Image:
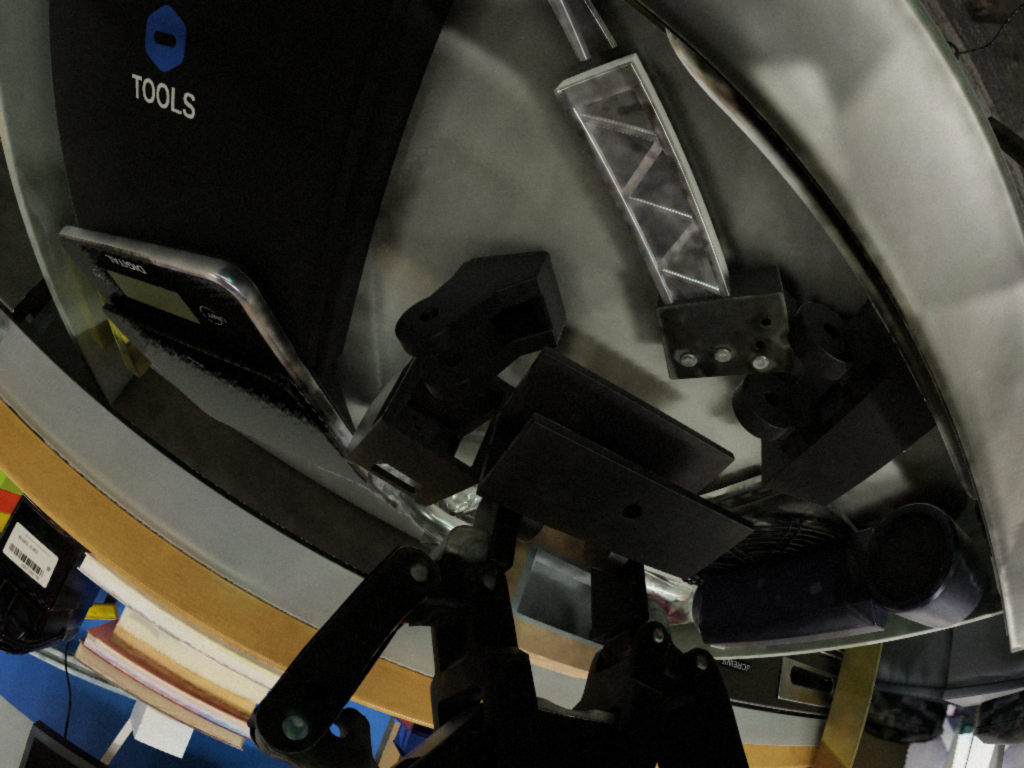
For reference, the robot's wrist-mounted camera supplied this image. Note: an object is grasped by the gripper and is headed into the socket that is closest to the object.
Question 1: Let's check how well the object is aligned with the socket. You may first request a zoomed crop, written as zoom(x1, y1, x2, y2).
zoom(310, 320, 750, 760)
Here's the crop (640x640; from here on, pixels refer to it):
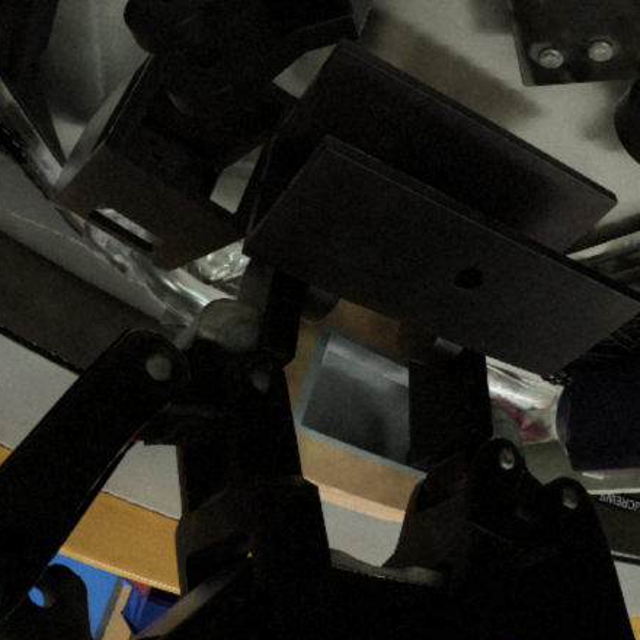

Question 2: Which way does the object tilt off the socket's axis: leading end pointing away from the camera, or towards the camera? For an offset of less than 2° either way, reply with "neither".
towards

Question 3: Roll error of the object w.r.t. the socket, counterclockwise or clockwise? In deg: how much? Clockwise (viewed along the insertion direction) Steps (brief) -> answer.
Across its leading end, its midline runs from [277, 289] to [420, 348]
Matched to the socket, that would run from [277, 287] to [420, 349]
So it's rolled about 1° counterclockwise
So: 1° counterclockwise

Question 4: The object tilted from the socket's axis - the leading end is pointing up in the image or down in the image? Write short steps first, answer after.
Leading end at [352, 320]
50 mm back along its center line: [486, 201]
If it were straight, that would be at [505, 276]
The difference has a component of 80.7 px up in the image
At about 5.13 px/mm, that's 80.7 / 5.13 = 15.7 mm
Its tail end leans asin(15.7 / 50) = 18° that way, so its leading end points down in the image
So: down

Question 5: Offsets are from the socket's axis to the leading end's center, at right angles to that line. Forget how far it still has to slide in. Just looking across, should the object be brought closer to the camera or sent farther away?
farther away

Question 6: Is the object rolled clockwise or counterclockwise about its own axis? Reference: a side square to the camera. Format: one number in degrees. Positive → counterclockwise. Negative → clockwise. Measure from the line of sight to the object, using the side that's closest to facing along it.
35

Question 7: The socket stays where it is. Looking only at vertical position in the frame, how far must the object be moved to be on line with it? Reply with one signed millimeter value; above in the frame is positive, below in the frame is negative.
-23.1 mm

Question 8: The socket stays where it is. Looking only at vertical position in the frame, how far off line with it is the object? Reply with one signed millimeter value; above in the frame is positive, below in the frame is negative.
+23.1 mm

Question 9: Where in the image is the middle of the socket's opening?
[383, 407]

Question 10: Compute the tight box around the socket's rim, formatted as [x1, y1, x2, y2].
[300, 330, 454, 476]

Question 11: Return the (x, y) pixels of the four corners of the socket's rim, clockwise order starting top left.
[331, 330], [454, 390], [432, 476], [300, 424]

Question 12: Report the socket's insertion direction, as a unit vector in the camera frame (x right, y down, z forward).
[-0.51, 0.41, 0.76]

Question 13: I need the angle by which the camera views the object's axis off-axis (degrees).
44

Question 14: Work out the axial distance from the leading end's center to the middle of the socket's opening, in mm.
9.0

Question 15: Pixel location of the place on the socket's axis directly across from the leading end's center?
[406, 405]
